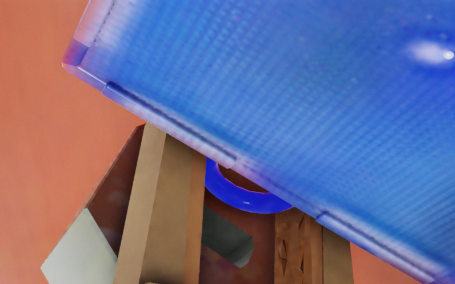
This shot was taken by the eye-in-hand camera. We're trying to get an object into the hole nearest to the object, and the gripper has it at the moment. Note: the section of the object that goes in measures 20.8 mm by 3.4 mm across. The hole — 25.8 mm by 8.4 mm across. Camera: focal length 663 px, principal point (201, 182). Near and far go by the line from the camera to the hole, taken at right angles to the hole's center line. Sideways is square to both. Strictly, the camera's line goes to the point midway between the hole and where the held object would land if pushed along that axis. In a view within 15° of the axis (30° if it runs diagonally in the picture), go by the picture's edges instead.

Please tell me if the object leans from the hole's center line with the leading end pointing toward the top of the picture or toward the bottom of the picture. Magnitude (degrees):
Up, 1°

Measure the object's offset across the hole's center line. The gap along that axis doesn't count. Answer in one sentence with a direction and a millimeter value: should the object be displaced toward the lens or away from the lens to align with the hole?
It should be displaced 1.8 mm toward the lens.

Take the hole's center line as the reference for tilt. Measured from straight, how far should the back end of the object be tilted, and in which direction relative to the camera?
3°, away from the camera

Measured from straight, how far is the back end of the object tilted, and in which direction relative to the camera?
3°, toward the camera

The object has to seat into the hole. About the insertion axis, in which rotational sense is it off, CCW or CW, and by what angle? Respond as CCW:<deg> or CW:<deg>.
CCW:5

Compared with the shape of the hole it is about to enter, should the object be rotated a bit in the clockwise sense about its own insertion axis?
Yes
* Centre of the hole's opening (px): (199, 221)
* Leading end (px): (224, 197)
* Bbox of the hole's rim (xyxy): [142, 175, 253, 267]
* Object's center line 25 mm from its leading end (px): (294, 135)
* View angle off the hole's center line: 38°
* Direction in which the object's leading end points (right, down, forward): [-0.44, 0.42, 0.79]
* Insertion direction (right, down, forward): [-0.46, 0.46, 0.76]
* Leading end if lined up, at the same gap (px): (219, 202)
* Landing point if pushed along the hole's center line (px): (203, 216)
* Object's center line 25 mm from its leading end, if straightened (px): (296, 129)
